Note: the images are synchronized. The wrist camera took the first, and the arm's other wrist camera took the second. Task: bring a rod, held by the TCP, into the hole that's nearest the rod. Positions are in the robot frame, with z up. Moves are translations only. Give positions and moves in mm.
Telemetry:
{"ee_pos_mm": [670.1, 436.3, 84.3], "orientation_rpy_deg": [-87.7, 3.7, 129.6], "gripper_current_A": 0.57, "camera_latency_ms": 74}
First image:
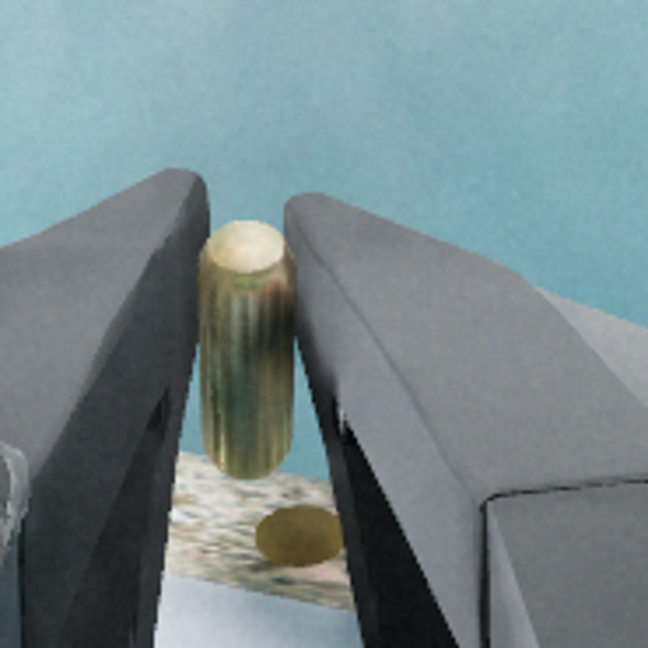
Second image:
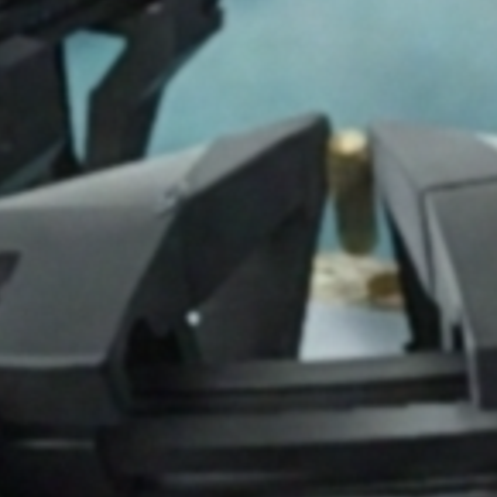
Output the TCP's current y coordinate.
436.3 mm

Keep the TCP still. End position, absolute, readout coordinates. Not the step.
[670.1, 436.3, 84.3]

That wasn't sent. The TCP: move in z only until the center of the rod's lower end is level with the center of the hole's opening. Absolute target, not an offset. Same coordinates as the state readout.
[670.1, 436.3, 77.2]
